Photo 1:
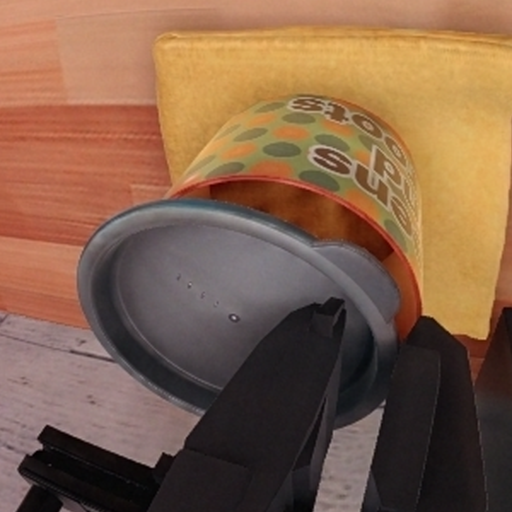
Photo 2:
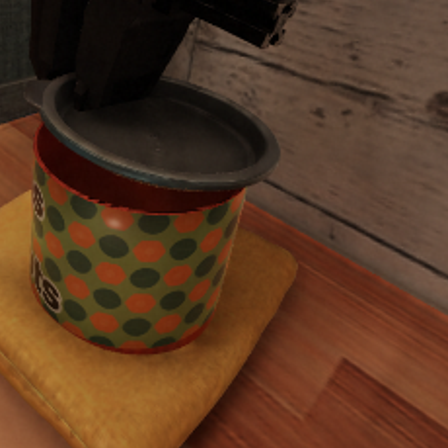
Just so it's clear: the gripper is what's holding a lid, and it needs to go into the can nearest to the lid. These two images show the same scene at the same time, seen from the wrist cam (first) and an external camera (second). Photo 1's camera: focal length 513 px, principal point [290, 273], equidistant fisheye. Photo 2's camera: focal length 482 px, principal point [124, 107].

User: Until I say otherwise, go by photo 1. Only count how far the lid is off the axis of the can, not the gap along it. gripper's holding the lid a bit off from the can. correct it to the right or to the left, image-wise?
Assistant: to the right
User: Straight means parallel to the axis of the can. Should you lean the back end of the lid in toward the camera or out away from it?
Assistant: toward
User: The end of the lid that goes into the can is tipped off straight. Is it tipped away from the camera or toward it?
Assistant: toward
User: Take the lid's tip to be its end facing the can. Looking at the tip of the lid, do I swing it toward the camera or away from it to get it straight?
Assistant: Away
